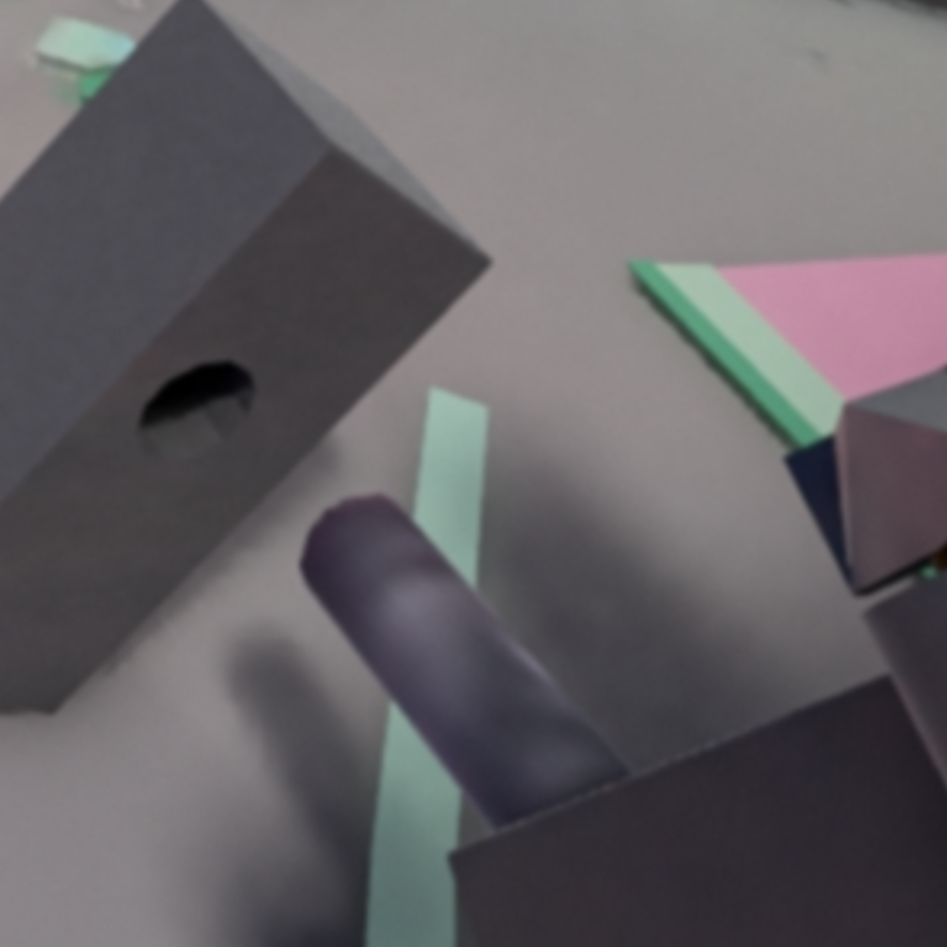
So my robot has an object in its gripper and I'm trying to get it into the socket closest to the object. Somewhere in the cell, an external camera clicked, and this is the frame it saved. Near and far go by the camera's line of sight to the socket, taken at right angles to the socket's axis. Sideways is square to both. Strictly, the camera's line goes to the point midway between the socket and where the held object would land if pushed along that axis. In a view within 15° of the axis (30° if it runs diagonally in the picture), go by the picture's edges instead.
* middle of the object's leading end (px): [342, 529]
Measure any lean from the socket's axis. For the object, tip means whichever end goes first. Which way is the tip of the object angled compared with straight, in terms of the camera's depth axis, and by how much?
Away from the camera, 6°
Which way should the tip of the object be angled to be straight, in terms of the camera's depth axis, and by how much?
Toward the camera, 6°
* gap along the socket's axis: 17.6 mm
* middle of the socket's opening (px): [197, 411]
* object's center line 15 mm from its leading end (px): [435, 646]
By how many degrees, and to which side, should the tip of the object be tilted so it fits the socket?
3° to the right
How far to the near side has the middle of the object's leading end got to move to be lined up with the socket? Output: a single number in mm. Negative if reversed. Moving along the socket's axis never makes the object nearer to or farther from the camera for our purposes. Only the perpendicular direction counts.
3.6
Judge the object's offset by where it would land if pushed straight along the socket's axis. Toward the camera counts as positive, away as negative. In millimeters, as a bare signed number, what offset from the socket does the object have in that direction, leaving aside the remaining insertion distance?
-3.6
